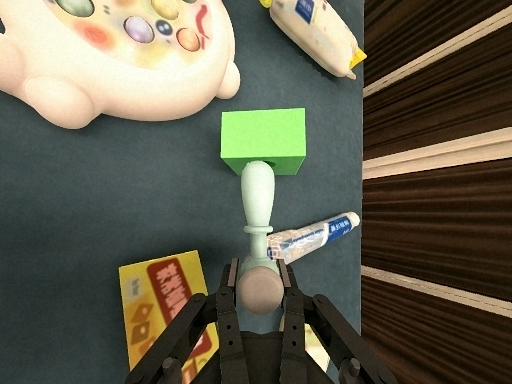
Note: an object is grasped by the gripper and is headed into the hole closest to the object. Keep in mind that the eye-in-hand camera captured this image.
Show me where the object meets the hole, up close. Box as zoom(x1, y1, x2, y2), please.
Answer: zoom(160, 120, 340, 300)
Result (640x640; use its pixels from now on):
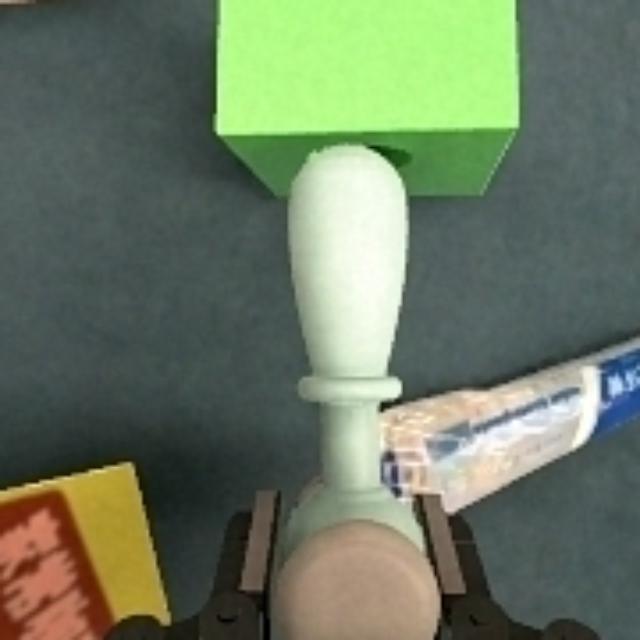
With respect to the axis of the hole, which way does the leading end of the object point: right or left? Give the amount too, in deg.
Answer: left, 1 degree
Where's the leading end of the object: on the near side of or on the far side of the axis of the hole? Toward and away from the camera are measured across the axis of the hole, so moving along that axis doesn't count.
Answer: near side
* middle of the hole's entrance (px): (359, 159)
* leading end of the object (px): (347, 146)
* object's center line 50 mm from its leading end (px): (348, 327)
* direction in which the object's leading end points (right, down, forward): [-0.01, -0.99, 0.14]
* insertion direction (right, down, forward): [0.01, -0.99, 0.12]
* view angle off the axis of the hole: 75 degrees
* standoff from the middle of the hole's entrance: 2.2 mm
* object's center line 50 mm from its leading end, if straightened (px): (346, 327)
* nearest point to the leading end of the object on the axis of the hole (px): (359, 166)
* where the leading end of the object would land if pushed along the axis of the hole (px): (347, 138)
